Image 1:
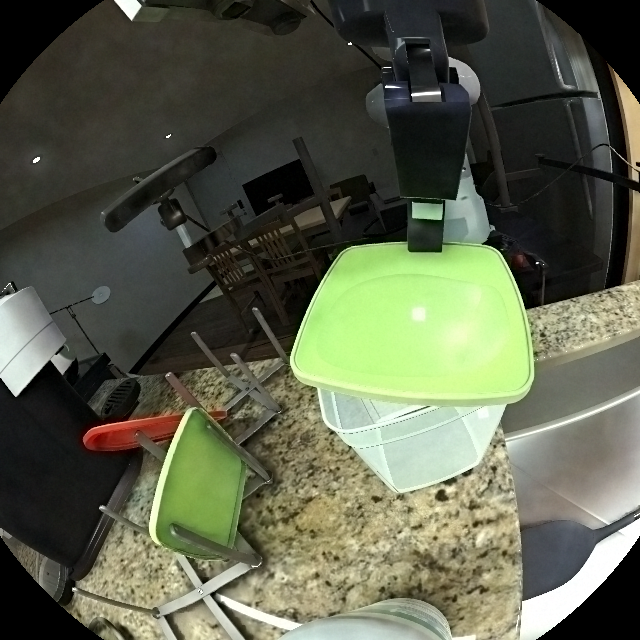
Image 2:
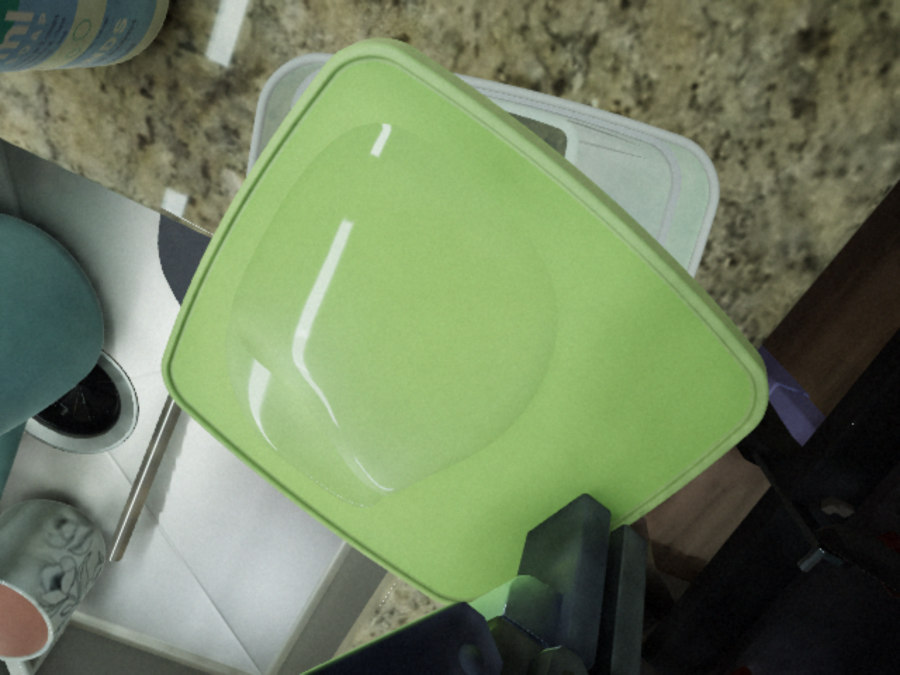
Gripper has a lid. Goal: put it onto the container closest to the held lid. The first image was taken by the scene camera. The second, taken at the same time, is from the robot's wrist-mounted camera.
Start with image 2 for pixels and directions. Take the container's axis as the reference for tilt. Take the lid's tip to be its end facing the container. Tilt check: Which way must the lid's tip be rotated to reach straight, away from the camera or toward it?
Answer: The tip must be rotated 4° away from the camera.
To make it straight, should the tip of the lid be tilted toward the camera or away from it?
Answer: The tip should be tilted 4° away from the camera.
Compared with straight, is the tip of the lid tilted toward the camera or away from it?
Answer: The tip is tilted 4° toward the camera.
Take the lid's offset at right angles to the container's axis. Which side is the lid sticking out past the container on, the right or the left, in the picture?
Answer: left
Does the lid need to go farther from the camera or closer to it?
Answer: Closer to the camera, by 8.0 mm.
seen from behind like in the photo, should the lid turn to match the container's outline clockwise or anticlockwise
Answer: anticlockwise
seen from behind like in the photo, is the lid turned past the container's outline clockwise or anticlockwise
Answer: clockwise
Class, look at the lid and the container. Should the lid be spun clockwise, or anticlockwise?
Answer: anticlockwise
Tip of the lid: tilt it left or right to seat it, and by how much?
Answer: Left by 12°
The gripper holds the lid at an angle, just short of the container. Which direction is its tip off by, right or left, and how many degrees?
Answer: Right, 12 degrees
